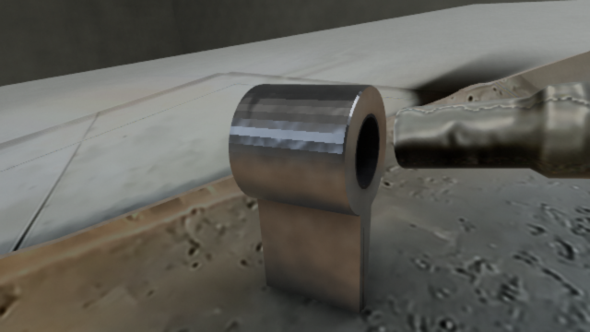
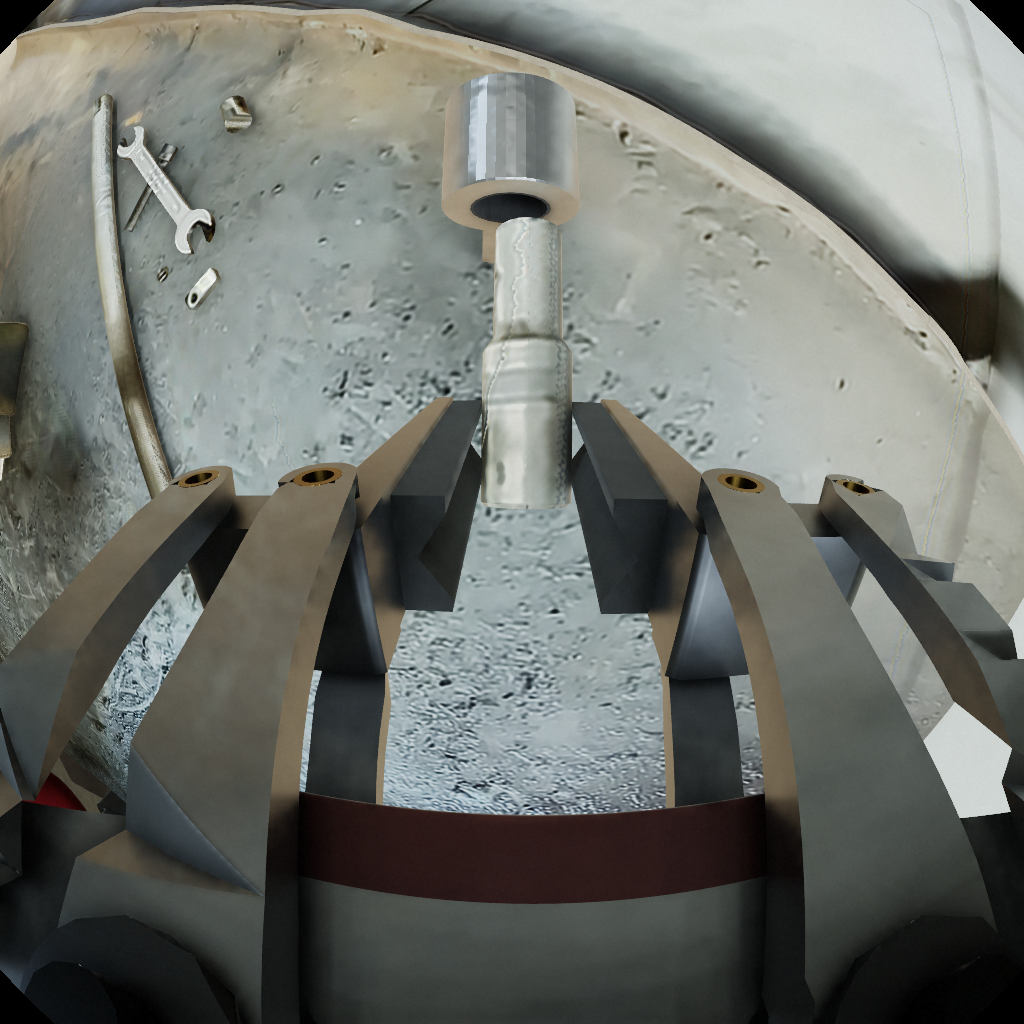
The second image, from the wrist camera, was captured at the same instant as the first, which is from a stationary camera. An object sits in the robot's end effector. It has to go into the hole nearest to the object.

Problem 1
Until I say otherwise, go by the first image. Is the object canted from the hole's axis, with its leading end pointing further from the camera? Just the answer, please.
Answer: yes
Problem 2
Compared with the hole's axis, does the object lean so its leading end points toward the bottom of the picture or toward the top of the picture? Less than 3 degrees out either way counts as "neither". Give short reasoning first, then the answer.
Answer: Leading end at (402, 138)
30 mm back along its center line: (519, 133)
If it were straight, that would be at (519, 146)
The difference has a component of 13.2 px toward the top of the picture
At about 3.93 px/mm, that's 13.2 / 3.93 = 3.4 mm
Its tail end leans asin(3.4 / 30) = 7° that way, so its leading end points toward the bottom of the picture
Answer: down
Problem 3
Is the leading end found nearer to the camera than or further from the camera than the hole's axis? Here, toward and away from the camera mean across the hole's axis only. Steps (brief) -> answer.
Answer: The first image: leading end at (402, 138), hole at (368, 151)
The second image: leading end at (528, 232), hole at (510, 208)
Let g be the gap along the axis, d the offset away from the first image's camera, and s the offset downward in the first image
s ≈ -4.7 mm
In the first image it looks 9.3 mm out along the axis: 0.95 g + 0.3 d + 0.01 s = 9.3
In the second image it looks 4.9 mm across the axis (right is positive): 0.93 d - 0.36 s = 4.9
Solving: g = 8.7 mm, d = 3.4 mm
Answer: further
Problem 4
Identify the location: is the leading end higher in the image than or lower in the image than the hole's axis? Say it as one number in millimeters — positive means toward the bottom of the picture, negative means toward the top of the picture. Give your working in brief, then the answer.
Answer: Leading end at (402, 138), hole at (368, 151)
Gap along the axis ≈ 8.7 mm
Pushed straight in, it lands at (373, 136)
Its miss has a component of 15.7 px toward the top of the picture
Scale that way ≈ 3.32 px/mm
Offset = 15.7 / 3.32 = 4.7 mm
Answer: -4.7
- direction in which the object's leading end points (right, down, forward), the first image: [-0.85, 0.00, 0.52]
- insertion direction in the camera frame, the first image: [-0.88, -0.11, 0.47]
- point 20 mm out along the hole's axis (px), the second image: (510, 272)
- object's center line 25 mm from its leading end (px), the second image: (528, 314)
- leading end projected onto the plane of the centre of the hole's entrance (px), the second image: (528, 204)
